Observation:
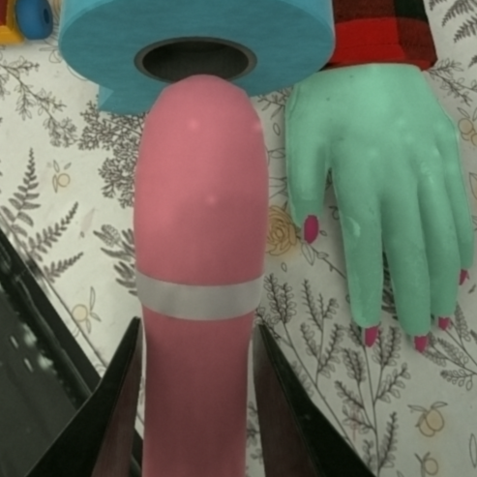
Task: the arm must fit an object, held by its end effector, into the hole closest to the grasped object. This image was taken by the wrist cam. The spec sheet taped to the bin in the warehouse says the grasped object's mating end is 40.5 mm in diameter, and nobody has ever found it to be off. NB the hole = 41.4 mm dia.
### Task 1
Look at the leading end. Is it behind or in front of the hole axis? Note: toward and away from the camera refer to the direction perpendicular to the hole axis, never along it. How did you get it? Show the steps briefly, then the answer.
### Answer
Leading end at [204, 78], hole at [195, 65]
Gap along the axis ≈ 8.3 mm
Pushed straight in, it lands at [204, 58]
Its miss has a component of 7.1 px toward the viewer
Scale that way ≈ 1.05 px/mm
Offset = 7.1 / 1.05 = 6.8 mm
Final answer: In front
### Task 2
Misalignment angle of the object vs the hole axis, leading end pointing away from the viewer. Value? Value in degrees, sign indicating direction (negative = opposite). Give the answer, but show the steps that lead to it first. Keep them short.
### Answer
If it were straight, the object would be seen about 69° from end-on
It's seen about 76° from end-on
Its back end leans 76 - 69 = 7° away from the viewer, so its leading end points toward the viewer
Final answer: -7
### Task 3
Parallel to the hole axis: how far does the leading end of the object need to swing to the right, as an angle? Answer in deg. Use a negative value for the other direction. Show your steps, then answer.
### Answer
Leading end at [204, 78]
50 mm back along its center line: [200, 217]
If it were straight, that would be at [204, 218]
The difference has a component of 4.0 px to the left
At about 2.89 px/mm, that's 4.0 / 2.89 = 1.4 mm
Its back end leans asin(1.4 / 50) = 2° that way, so its leading end points to the right
Final answer: -2
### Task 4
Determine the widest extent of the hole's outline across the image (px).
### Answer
106
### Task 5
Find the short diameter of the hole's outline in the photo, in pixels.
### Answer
42
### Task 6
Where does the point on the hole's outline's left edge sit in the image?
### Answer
[142, 65]
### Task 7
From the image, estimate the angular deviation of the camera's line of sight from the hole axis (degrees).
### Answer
67
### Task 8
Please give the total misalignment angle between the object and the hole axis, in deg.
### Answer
7
